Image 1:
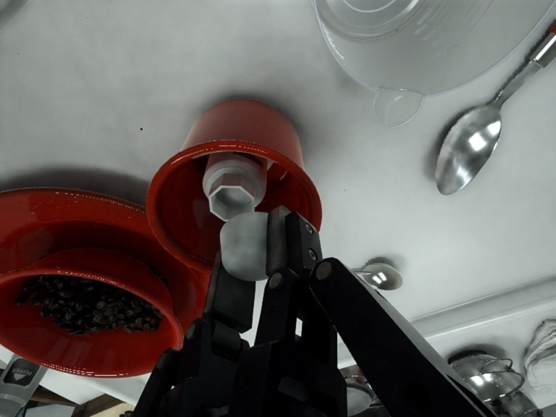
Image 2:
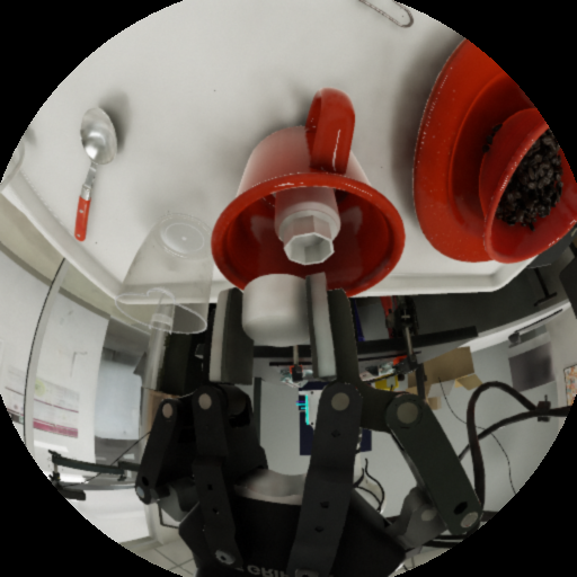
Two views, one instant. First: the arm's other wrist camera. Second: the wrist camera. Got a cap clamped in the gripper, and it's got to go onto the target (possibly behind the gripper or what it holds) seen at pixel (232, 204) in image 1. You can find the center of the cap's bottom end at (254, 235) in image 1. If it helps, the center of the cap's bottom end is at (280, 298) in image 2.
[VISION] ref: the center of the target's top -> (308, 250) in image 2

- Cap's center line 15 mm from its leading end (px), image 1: (256, 262)
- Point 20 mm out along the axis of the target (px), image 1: (228, 228)
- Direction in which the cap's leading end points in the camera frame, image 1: [-0.09, -0.70, 0.70]
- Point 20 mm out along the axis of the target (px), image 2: (311, 283)
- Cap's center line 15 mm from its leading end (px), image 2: (279, 330)
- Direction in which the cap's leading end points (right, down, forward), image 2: [0.01, -0.79, 0.61]
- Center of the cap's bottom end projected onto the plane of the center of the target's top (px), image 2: (281, 246)
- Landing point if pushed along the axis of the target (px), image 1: (257, 198)

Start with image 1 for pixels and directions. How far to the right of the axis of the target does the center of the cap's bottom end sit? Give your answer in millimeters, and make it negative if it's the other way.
13.0

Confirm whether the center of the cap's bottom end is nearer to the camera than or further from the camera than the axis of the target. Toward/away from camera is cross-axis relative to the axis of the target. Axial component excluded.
Nearer

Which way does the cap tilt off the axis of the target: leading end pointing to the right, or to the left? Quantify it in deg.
Left, 5.4°

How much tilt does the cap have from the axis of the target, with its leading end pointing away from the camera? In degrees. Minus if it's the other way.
-6.4

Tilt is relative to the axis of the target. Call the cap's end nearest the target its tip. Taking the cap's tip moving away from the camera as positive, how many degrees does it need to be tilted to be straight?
6.4°
